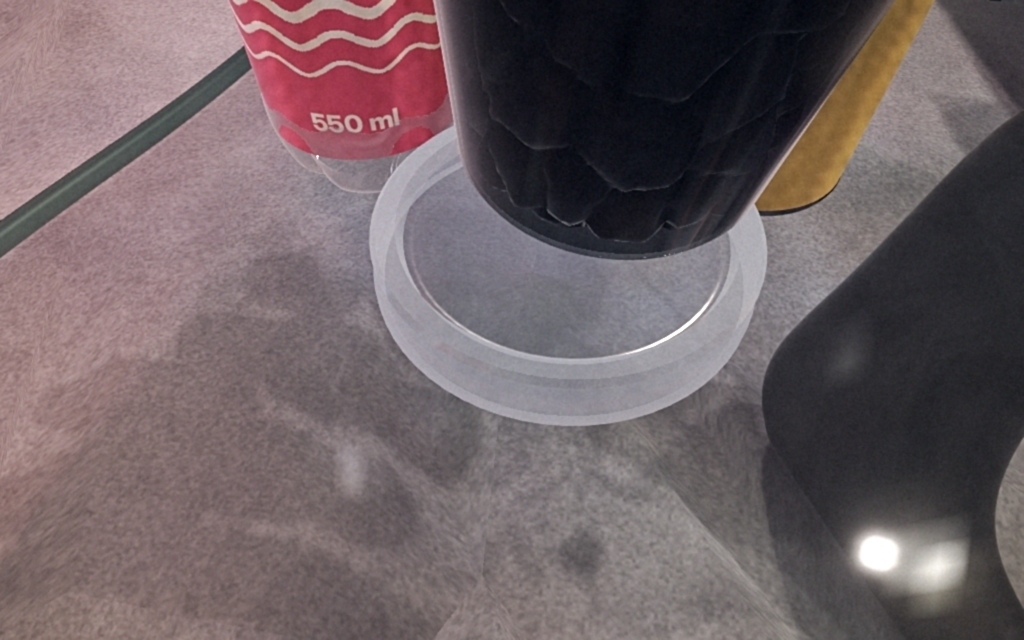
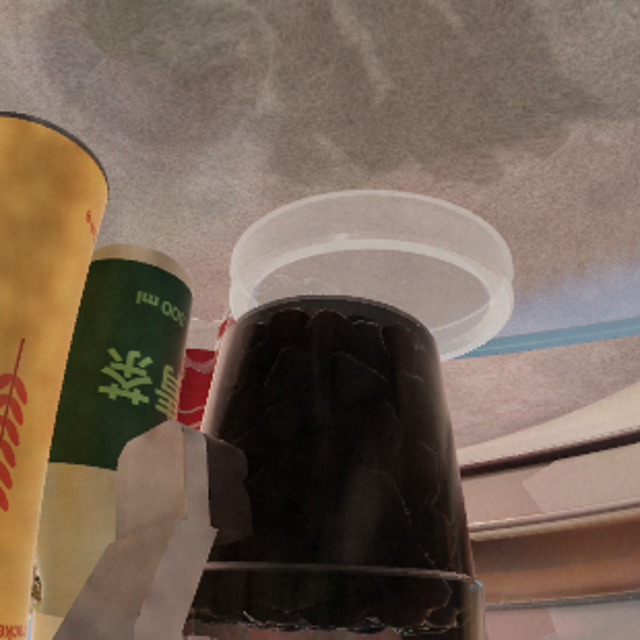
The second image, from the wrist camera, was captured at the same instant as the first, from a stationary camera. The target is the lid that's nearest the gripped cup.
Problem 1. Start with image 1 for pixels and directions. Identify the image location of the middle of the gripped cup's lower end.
(608, 148)

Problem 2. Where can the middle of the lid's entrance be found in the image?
(566, 216)

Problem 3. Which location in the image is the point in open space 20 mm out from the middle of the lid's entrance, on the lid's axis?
(576, 118)

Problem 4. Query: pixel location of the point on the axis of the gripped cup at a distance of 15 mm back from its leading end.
(625, 70)

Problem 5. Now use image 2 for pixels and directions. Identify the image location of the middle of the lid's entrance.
(371, 317)

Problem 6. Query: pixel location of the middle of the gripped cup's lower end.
(330, 351)

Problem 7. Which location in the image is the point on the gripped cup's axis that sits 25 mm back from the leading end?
(326, 452)

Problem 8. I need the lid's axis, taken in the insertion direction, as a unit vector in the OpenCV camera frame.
[0.02, -0.90, 0.44]

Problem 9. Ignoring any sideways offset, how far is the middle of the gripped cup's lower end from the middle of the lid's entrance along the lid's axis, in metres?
0.0091 m

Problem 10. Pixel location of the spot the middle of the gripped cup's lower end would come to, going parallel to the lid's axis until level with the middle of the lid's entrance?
(331, 316)

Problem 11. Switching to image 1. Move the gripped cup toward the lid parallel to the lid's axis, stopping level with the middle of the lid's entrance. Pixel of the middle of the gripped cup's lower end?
(602, 189)

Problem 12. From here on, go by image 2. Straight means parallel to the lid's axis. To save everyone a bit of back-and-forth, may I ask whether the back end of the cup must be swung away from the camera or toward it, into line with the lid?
Away

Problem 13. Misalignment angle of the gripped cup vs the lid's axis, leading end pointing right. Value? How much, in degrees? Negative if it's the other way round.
-0.2
